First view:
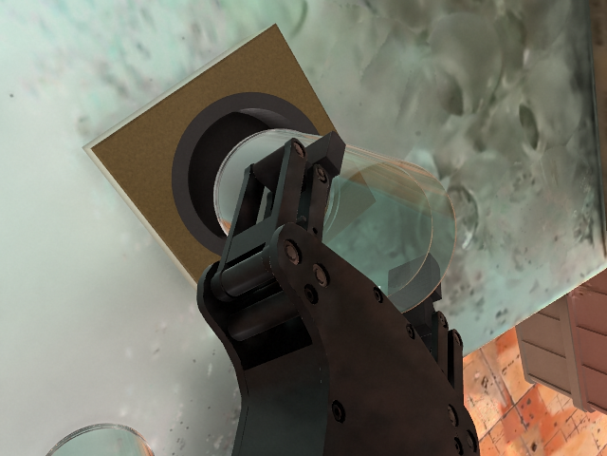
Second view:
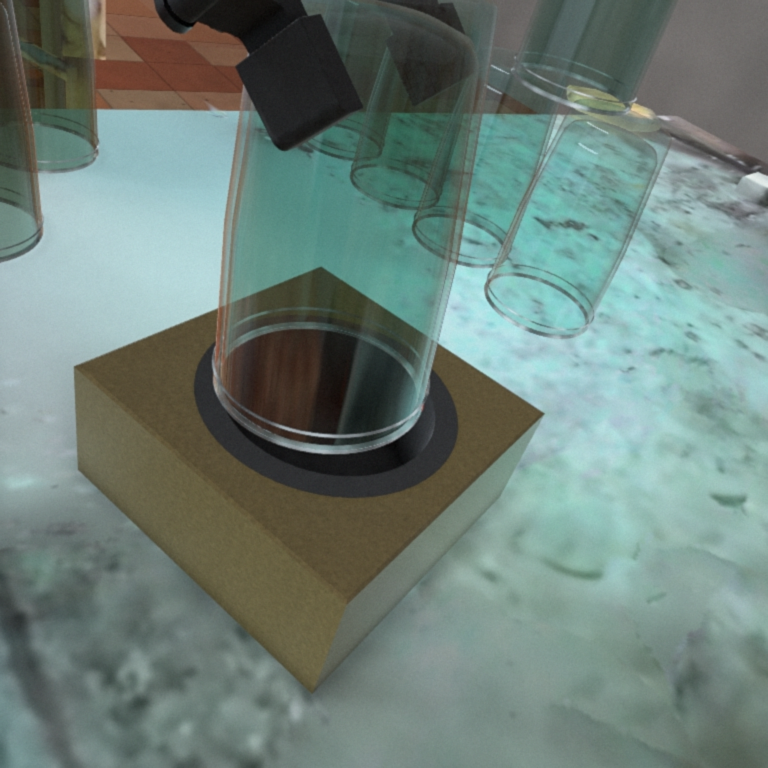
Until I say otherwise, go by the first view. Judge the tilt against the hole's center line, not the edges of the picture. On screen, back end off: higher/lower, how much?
Lower, 4°

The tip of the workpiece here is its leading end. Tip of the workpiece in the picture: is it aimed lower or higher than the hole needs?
higher

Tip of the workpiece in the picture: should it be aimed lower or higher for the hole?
lower

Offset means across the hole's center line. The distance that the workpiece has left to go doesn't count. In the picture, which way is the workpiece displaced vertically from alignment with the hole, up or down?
Down

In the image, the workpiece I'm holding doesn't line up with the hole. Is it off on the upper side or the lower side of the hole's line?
lower

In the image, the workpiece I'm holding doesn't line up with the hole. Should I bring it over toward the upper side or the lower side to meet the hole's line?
upper

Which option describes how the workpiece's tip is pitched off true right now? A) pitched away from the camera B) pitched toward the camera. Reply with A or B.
A

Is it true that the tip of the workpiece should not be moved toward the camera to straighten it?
No

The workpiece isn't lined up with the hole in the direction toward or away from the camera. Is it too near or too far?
Too far
